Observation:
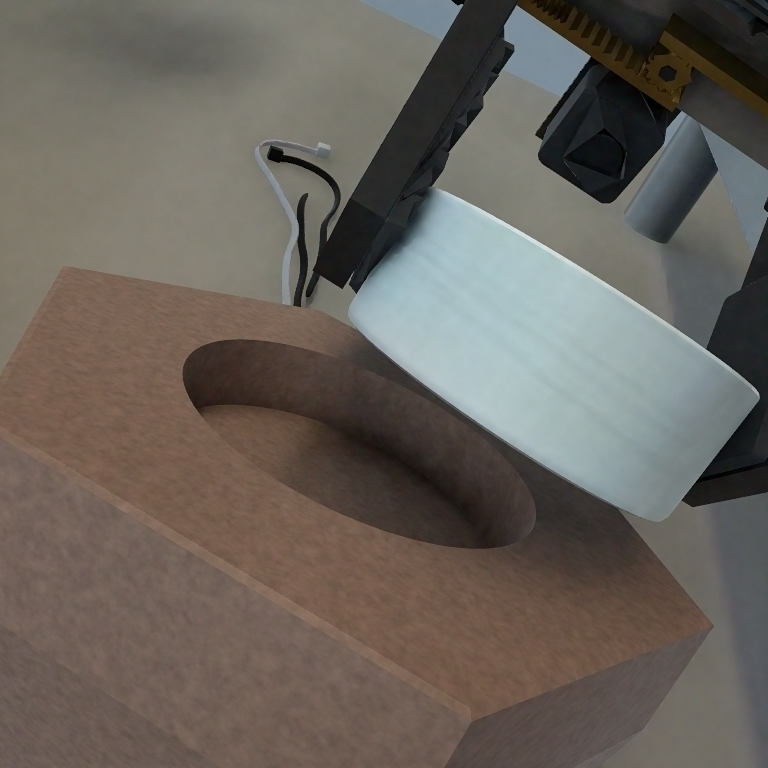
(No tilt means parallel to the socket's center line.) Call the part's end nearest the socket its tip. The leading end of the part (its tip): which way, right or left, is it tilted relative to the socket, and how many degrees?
Left, 7°

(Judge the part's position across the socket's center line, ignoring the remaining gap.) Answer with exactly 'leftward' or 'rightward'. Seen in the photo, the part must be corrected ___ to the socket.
leftward

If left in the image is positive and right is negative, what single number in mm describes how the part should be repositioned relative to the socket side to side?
+21 mm

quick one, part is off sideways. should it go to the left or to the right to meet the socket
to the left

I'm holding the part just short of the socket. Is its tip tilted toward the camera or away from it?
Toward the camera.

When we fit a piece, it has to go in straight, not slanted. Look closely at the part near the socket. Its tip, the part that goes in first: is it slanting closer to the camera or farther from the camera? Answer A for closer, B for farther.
A
